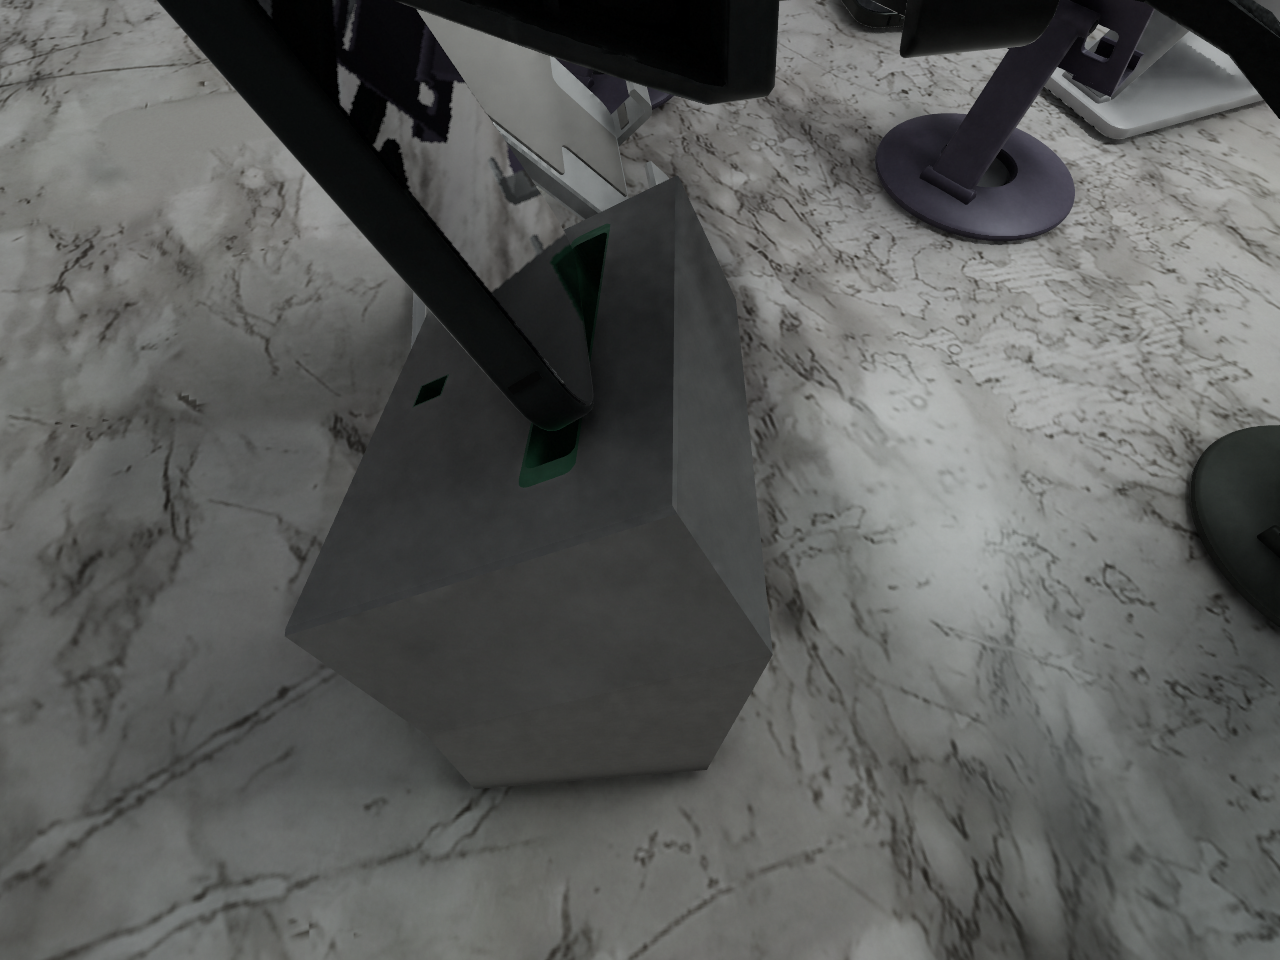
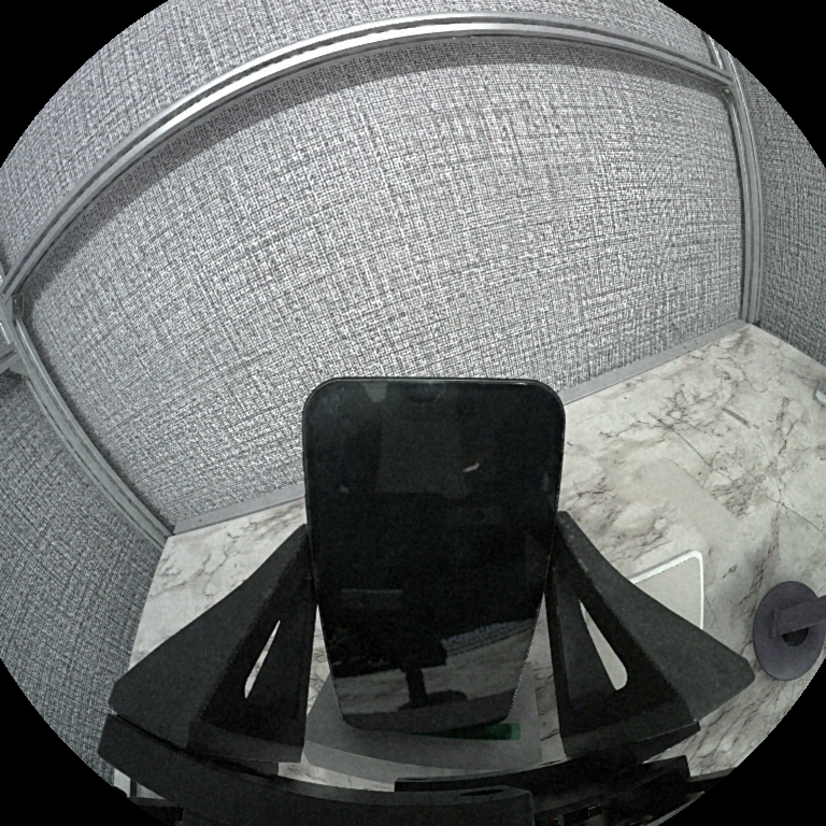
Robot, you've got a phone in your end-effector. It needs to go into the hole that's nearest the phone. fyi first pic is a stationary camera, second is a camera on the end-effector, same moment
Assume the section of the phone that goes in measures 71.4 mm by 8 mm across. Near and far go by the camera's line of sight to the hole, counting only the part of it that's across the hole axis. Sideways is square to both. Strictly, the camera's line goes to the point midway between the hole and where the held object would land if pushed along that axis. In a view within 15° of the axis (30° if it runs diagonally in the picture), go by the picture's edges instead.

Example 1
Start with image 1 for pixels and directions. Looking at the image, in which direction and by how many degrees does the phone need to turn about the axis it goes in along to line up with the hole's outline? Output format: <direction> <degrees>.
clockwise 10
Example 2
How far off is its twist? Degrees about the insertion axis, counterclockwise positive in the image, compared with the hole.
+10
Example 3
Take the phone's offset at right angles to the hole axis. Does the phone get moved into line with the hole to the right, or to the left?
right
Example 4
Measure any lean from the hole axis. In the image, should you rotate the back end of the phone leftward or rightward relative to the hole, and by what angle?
Rightward, 3°
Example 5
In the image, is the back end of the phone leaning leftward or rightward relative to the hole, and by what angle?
Leftward, 3°
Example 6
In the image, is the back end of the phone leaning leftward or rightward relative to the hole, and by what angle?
Leftward, 3°
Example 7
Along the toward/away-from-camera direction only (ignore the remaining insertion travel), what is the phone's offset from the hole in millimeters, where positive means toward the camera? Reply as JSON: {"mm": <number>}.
{"mm": 1.7}
